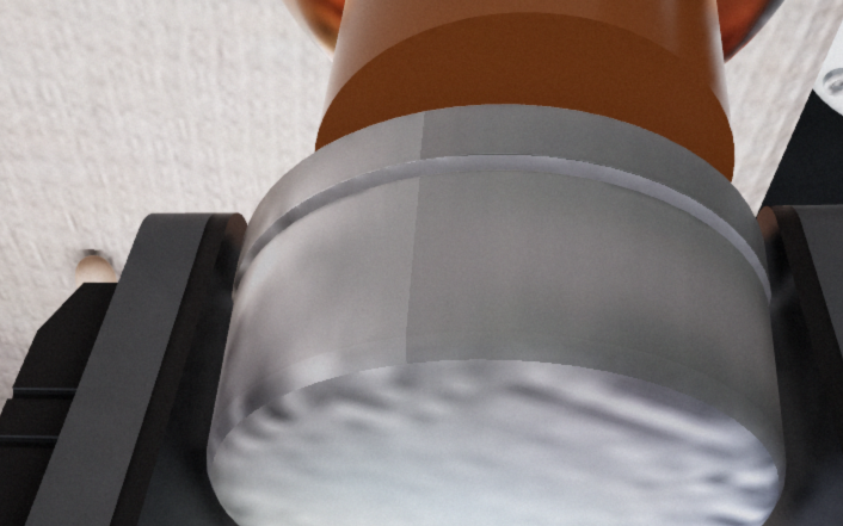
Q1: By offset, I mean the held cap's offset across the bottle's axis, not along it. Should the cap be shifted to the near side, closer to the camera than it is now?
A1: Yes
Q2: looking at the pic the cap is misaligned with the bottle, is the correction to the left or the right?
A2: to the right
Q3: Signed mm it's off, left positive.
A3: 2 mm
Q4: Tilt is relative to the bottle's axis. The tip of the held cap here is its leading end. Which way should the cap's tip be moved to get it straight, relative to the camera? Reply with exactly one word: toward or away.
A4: away
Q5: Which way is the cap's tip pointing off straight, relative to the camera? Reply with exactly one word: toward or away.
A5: toward
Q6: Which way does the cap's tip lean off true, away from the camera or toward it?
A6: Toward
